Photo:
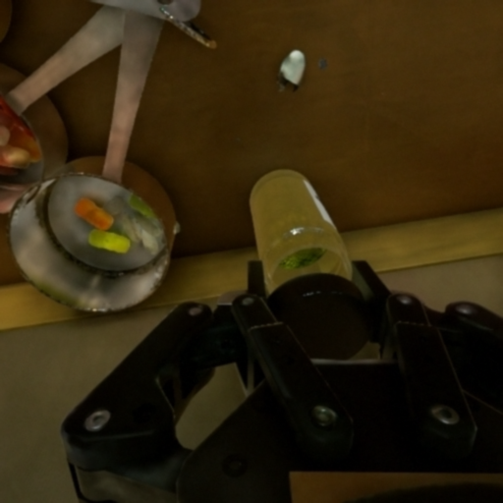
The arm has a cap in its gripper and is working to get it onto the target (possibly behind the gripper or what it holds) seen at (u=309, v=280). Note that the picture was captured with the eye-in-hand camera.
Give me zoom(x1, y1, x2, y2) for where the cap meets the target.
zoom(180, 210, 360, 390)
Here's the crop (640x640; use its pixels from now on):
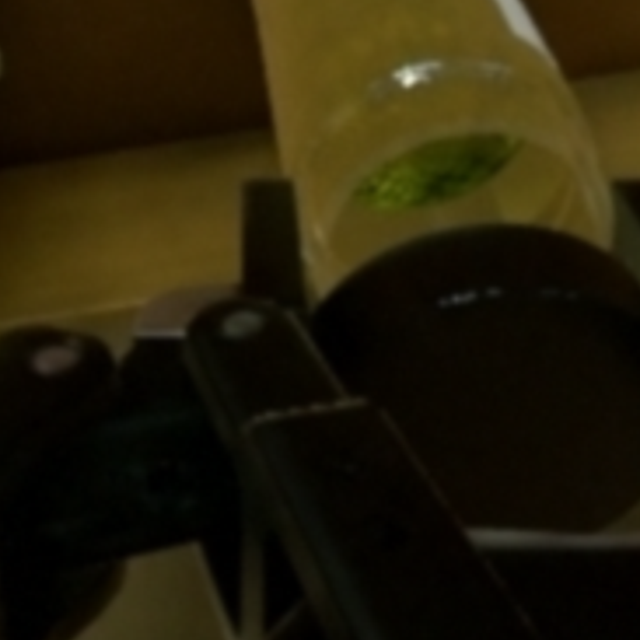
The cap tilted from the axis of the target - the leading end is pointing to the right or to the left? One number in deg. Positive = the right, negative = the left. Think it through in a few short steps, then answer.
Leading end at [474, 367]
10 mm back along its center line: [490, 429]
If it were straight, that would be at [493, 429]
The difference has a component of 3.0 px to the left
At about 8.87 px/mm, that's 3.0 / 8.87 = 0.3 mm
Its tail end leans asin(0.3 / 10) = 2° that way, so its leading end points to the right
Answer: 2
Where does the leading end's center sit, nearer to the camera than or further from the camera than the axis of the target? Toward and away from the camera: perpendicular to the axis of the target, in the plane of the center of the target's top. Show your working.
Leading end at [474, 367], target at [462, 248]
Gap along the axis ≈ 13.5 mm
Pushed straight on, it lands at [450, 295]
Its miss has a component of 41.4 px further from the camera
Scale that way ≈ 5.97 px/mm
Offset = 41.4 / 5.97 = 6.9 mm
Answer: Further
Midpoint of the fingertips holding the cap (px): [446, 243]
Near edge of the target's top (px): [422, 127]
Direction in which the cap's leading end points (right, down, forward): [-0.04, -0.55, 0.83]
